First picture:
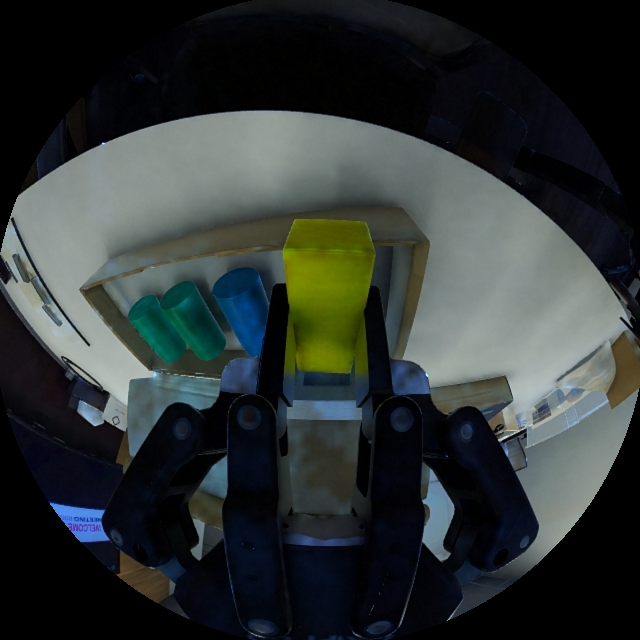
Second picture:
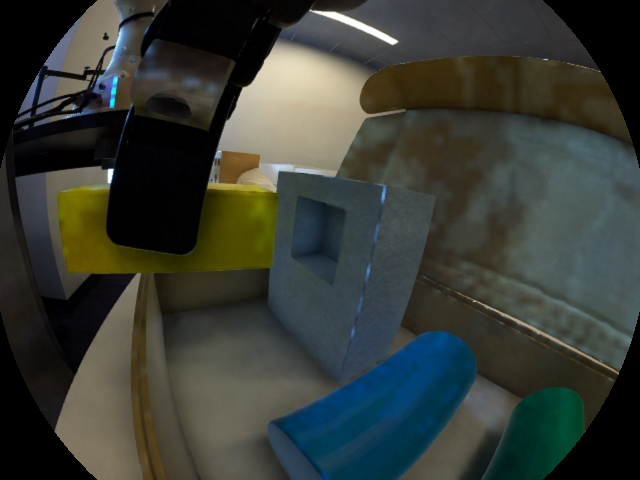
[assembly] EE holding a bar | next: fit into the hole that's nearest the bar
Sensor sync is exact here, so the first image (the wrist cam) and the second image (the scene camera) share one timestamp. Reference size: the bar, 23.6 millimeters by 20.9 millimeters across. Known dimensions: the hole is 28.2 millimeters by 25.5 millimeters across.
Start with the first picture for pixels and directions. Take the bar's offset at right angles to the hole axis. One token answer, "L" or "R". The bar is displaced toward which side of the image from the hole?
R
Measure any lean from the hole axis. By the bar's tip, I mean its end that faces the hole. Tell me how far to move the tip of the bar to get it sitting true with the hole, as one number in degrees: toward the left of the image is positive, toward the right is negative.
-6°
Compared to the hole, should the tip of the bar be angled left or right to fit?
Right.
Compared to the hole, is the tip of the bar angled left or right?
Left.
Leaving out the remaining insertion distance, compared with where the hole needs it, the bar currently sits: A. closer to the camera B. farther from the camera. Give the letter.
A
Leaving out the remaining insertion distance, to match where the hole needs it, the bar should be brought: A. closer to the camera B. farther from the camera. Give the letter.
B
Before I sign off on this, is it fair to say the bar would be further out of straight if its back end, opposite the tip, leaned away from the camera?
No
